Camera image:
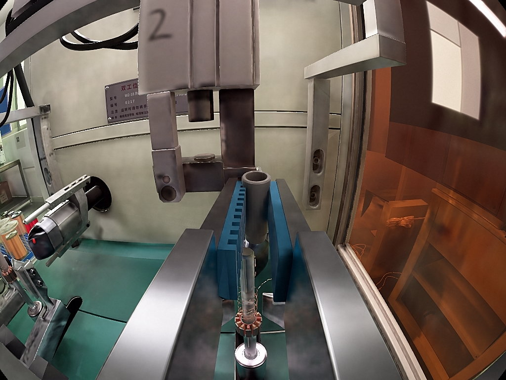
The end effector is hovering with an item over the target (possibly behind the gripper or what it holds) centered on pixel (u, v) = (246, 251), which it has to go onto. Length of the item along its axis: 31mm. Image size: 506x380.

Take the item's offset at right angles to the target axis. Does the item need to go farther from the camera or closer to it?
Closer to the camera, by 1 mm.
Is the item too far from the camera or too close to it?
Too far from the camera, by 1 mm.
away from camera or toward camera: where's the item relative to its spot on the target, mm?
away from camera, 1 mm
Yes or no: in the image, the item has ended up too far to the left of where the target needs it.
No
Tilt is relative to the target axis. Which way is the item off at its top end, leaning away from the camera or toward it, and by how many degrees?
Toward the camera, 6°
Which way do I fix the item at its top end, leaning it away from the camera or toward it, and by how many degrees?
Away from the camera, 6°
